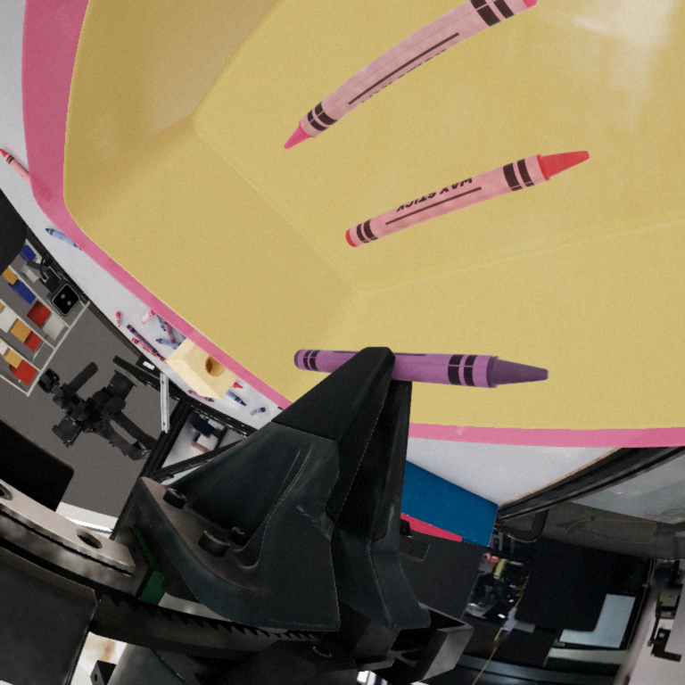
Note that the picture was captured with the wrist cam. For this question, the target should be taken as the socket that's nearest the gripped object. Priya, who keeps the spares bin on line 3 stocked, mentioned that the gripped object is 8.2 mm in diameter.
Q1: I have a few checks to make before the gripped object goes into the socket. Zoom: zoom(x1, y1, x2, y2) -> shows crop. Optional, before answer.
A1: zoom(160, 250, 380, 470)
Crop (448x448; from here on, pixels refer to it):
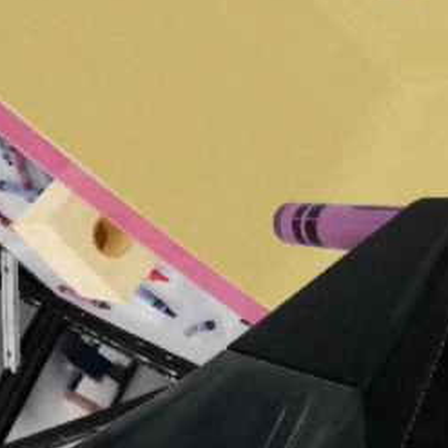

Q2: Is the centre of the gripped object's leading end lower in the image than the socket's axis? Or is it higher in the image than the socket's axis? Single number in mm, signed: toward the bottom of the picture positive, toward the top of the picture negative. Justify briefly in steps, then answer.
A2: Leading end at [288, 222], socket at [114, 234]
Gap along the axis ≈ 84.4 mm
Pushed straight in, it lands at [120, 233]
Its miss has a component of 1.3 px toward the top of the picture
Scale that way ≈ 3.44 px/mm
Offset = 1.3 / 3.44 = 0.4 mm
Answer: -0.4

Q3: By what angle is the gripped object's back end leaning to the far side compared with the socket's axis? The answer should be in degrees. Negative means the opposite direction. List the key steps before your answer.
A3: If it were straight, the gripped object would be seen about 36° from end-on
It's seen about 36° from end-on
Its back end leans 36 - 36 = 0°
Answer: 0

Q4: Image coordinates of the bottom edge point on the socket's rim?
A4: [115, 258]

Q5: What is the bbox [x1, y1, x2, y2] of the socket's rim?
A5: [92, 211, 134, 257]

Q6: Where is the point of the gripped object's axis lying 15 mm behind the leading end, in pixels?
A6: [338, 226]

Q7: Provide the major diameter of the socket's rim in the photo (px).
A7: 46

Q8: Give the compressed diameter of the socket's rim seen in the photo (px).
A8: 42

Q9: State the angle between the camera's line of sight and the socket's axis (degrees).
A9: 22

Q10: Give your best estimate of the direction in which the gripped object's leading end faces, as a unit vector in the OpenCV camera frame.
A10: [-0.68, -0.01, 0.73]

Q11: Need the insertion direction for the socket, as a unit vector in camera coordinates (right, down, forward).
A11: [-0.67, 0.07, 0.73]

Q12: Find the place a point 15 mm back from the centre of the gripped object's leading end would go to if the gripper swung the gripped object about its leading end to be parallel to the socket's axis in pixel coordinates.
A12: [337, 219]

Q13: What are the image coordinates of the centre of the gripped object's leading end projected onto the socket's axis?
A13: [279, 225]

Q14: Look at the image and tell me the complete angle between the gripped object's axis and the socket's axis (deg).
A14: 5
